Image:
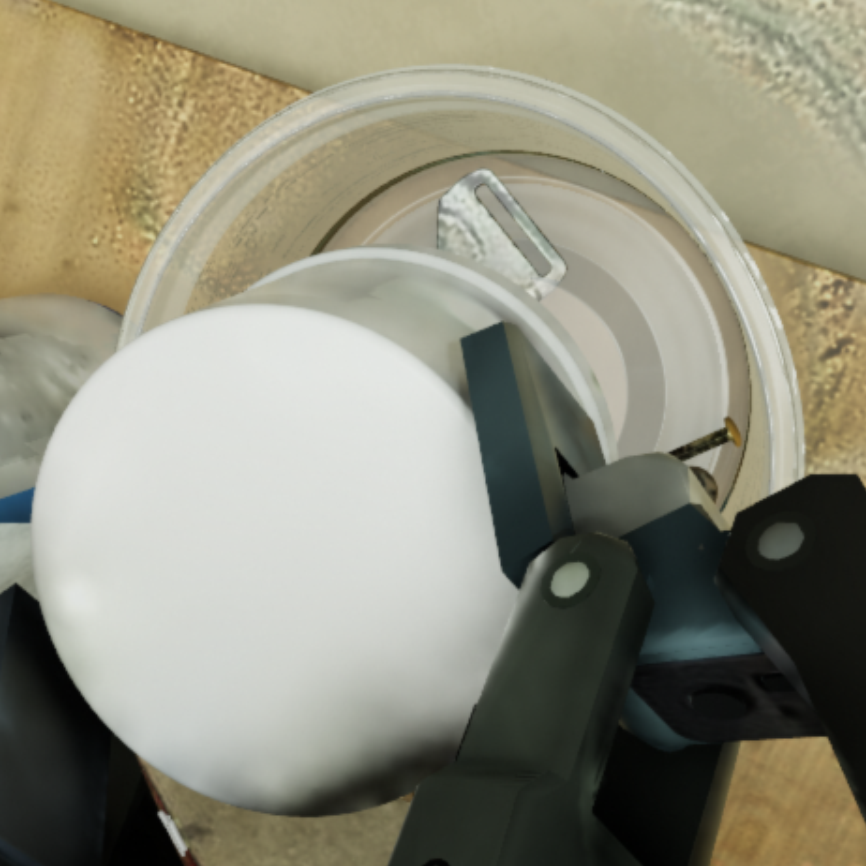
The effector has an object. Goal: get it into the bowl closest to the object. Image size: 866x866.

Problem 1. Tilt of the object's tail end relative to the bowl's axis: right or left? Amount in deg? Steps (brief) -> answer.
Leading end at (392, 470)
50 mm back along its center line: (290, 554)
If it were straight, that would be at (283, 541)
The difference has a component of 6.8 px right
At about 7.55 px/mm, that's 6.8 / 7.55 = 0.9 mm
Its tail end leans asin(0.9 / 50) = 1° that way, so its leading end points left
So: Right, 1°
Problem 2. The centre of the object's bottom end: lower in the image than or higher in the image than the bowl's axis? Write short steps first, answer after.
Leading end at (392, 470), bowl at (430, 442)
Gap along the axis ≈ 9.1 mm
Pushed straight in, it lands at (407, 460)
Its miss has a component of 19.5 px down in the image
Scale that way ≈ 6.05 px/mm
Offset = 19.5 / 6.05 = 3.2 mm
So: Lower
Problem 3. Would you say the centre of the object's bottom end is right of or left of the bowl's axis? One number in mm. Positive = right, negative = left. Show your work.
Leading end at (392, 470), bowl at (430, 442)
Gap along the axis ≈ 9.1 mm
Pushed straight in, it lands at (407, 460)
Its miss has a component of 22.3 px left
Scale that way ≈ 5.95 px/mm
Offset = 22.3 / 5.95 = 3.7 mm
So: -3.7
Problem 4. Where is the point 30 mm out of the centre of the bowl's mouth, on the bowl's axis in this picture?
(378, 475)
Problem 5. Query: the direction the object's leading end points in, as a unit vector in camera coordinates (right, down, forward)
[0.28, -0.23, 0.93]
